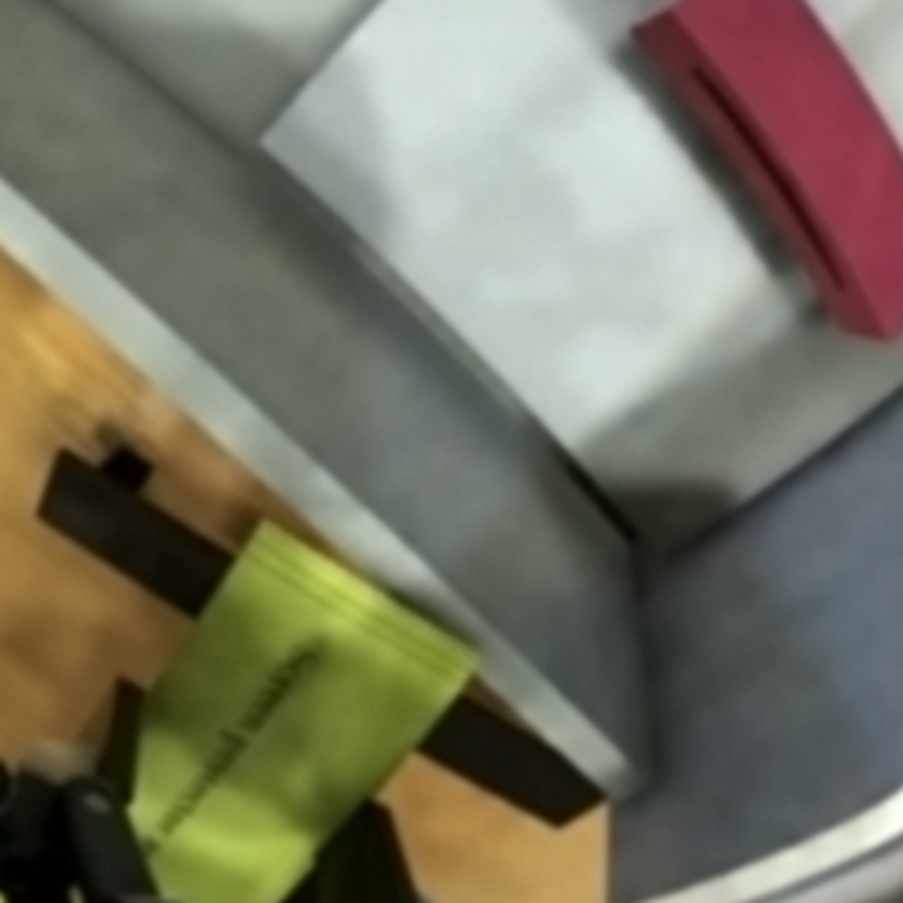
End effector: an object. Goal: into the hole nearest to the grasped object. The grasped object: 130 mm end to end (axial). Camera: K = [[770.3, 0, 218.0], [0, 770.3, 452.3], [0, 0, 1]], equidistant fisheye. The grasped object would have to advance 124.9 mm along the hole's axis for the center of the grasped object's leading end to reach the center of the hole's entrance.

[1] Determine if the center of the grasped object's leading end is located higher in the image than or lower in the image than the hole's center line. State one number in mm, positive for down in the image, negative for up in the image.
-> -0.9
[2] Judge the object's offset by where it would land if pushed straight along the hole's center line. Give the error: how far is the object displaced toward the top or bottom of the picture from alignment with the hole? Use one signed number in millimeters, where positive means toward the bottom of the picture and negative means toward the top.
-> -0.9 mm
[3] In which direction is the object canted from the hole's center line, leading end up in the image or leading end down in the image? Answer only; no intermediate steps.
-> up
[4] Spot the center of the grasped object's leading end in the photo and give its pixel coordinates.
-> [381, 591]
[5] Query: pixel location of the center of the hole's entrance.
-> [779, 182]
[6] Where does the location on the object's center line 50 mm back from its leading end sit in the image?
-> [245, 769]
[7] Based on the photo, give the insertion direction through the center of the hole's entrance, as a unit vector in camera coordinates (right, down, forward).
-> [0.69, -0.69, -0.21]
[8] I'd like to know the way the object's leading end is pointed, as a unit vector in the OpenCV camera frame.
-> [0.55, -0.83, -0.14]
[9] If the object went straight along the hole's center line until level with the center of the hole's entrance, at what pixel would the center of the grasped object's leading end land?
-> [778, 178]
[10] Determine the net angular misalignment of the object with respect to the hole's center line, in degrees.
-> 11.7°
